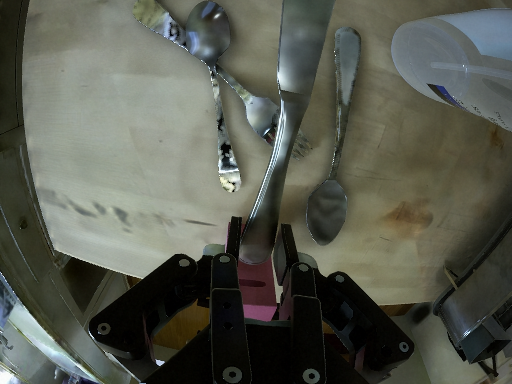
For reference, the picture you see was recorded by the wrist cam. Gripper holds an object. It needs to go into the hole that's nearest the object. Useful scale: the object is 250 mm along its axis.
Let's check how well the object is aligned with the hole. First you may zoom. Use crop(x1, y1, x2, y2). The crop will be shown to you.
crop(170, 140, 340, 310)
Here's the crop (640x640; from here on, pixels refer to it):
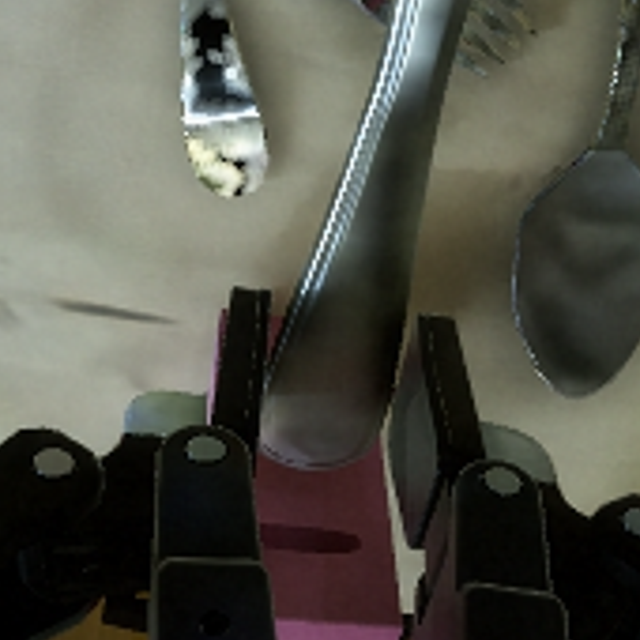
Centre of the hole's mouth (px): (298, 538)
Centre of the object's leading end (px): (306, 463)
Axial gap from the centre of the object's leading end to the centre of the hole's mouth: 14.9 mm
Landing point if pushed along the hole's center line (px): (293, 511)

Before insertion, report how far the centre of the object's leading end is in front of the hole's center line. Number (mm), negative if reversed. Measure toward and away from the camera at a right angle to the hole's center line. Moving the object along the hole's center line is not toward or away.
-6.9

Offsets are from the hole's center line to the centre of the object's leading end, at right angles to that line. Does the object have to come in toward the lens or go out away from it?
in

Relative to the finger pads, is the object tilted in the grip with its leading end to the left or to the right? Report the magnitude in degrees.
0°

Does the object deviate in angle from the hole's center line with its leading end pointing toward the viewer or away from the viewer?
Away

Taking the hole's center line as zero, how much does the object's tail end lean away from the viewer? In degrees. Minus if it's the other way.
-11
